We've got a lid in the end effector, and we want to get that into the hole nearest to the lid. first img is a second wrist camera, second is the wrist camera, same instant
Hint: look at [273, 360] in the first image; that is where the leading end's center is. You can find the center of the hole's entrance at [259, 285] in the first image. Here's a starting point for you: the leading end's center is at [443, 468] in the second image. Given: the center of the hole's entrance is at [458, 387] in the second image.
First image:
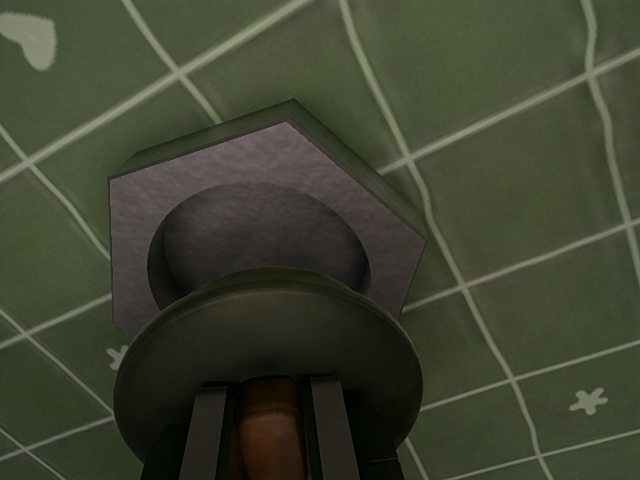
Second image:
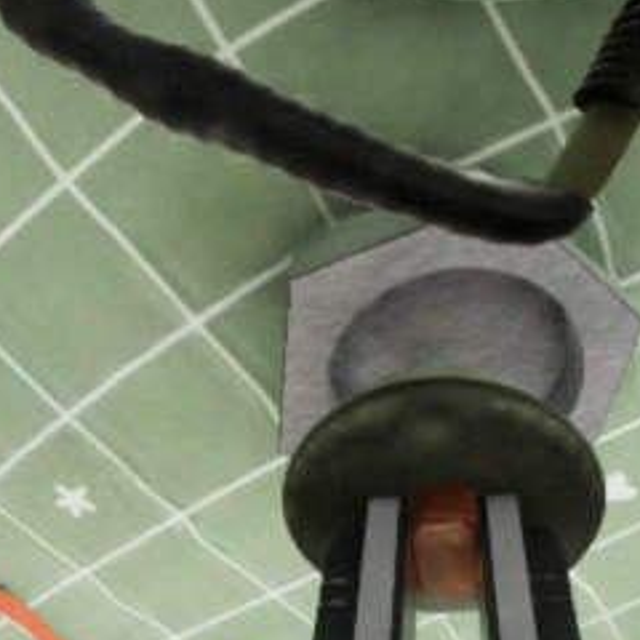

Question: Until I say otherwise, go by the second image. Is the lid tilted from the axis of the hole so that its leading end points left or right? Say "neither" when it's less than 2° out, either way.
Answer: right
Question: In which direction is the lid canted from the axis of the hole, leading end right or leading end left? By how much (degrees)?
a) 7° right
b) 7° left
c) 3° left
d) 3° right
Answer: a
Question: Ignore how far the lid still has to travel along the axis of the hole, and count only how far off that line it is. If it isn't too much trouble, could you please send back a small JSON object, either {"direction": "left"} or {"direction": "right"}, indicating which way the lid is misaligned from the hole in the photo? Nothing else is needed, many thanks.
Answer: {"direction": "left"}
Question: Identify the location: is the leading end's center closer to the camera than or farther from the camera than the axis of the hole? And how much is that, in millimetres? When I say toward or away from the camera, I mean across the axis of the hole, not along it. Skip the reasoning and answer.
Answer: 1.8 mm closer
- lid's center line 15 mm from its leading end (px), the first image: [274, 416]
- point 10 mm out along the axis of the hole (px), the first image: [253, 308]
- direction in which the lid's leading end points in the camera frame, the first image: [-0.10, -0.49, 0.87]
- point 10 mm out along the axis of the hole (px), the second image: [465, 414]
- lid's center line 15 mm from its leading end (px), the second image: [444, 525]
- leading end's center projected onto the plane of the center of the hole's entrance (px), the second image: [427, 388]
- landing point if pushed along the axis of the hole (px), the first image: [285, 287]
